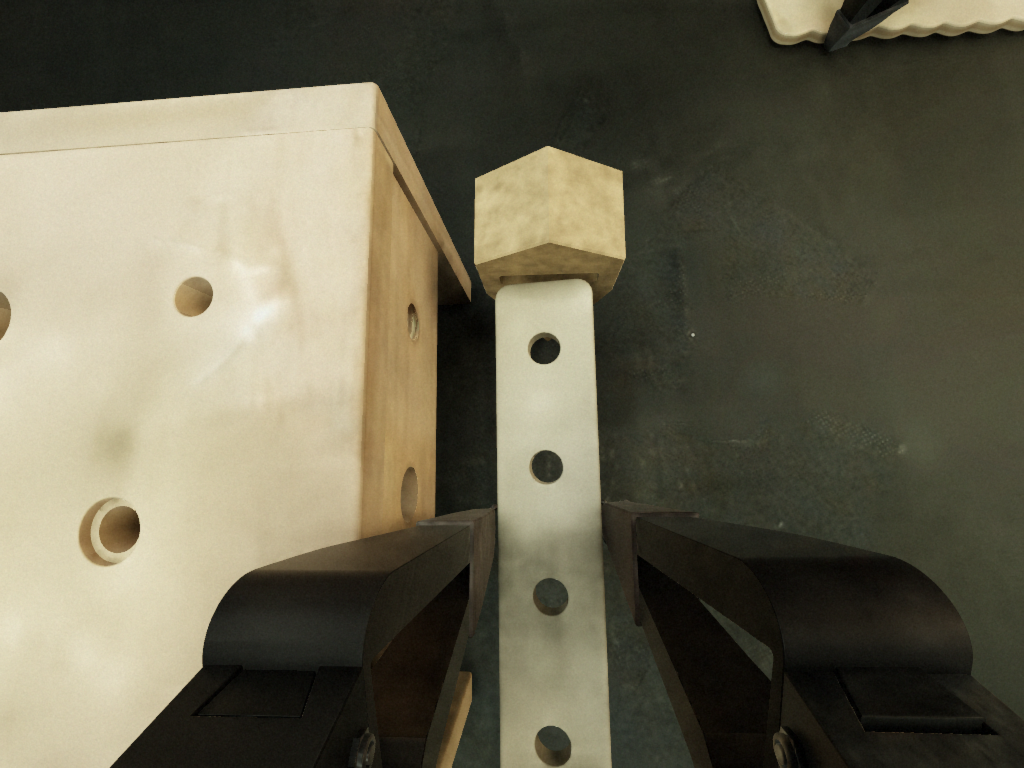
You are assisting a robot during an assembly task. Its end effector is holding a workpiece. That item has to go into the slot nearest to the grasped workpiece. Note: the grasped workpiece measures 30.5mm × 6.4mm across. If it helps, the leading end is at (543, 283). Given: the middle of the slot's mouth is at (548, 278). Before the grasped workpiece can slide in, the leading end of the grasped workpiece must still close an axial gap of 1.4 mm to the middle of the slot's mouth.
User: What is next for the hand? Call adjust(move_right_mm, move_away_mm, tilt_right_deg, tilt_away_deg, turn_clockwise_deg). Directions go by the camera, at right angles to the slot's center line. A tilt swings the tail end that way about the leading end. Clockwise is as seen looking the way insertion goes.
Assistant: adjust(1.6, -0.4, -1, 0, 5)
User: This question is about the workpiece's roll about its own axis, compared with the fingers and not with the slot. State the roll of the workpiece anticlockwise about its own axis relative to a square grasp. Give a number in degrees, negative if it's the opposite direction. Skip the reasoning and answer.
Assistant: 5
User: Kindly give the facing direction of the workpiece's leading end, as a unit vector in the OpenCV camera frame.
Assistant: [-0.01, -0.99, 0.14]
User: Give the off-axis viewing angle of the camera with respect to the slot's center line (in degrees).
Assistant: 68 degrees
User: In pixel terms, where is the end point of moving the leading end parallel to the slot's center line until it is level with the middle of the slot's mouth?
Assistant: (543, 279)
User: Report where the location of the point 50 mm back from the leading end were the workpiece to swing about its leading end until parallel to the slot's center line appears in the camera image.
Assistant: (545, 442)
